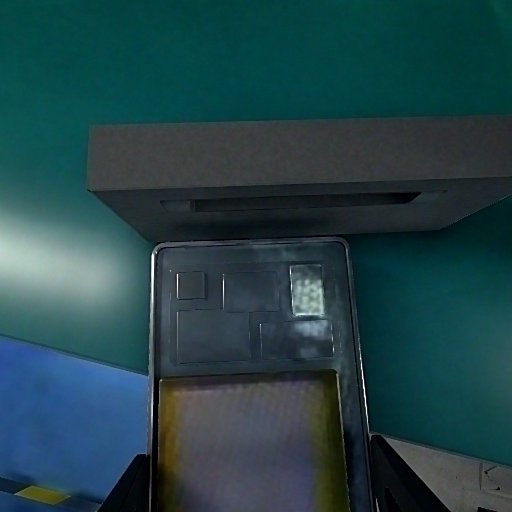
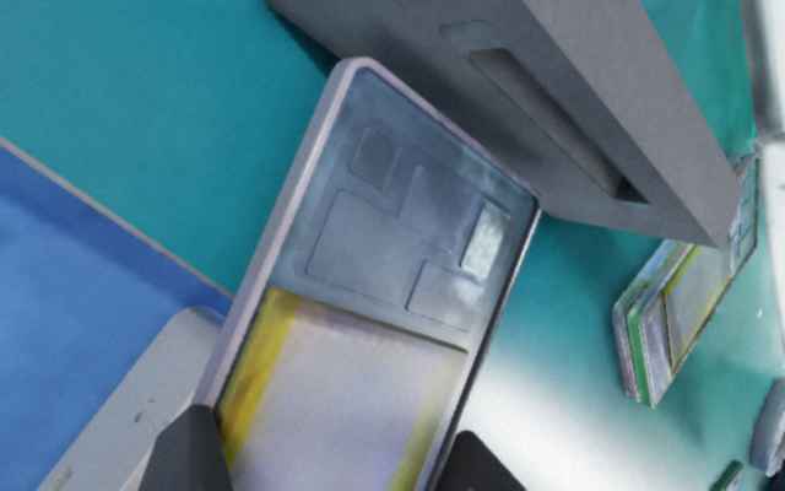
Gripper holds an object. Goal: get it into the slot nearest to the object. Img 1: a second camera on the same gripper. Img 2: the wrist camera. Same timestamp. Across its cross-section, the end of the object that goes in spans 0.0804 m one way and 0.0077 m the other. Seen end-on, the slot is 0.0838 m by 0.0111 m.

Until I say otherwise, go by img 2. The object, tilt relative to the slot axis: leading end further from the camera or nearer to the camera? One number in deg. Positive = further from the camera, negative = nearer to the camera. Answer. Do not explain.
1
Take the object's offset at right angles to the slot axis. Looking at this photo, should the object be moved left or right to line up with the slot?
It should be moved right.
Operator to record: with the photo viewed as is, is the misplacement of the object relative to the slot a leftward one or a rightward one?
Leftward
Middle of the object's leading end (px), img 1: (251, 240)
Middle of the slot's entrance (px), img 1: (303, 202)
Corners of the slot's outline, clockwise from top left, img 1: (185, 200), (423, 192), (408, 203), (190, 211)
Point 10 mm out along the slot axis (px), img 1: (306, 228)
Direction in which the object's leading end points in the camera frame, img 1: [-0.04, -0.98, 0.21]
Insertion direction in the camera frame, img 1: [-0.05, -0.98, 0.20]
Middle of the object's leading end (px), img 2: (462, 136)
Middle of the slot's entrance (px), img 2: (574, 142)
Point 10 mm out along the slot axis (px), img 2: (560, 177)
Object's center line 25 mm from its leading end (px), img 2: (427, 224)
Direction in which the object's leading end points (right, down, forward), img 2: [0.38, -0.92, 0.07]
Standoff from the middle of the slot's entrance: 8.9 mm
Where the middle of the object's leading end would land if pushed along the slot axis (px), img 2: (475, 105)
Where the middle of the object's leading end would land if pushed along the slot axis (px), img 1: (250, 220)
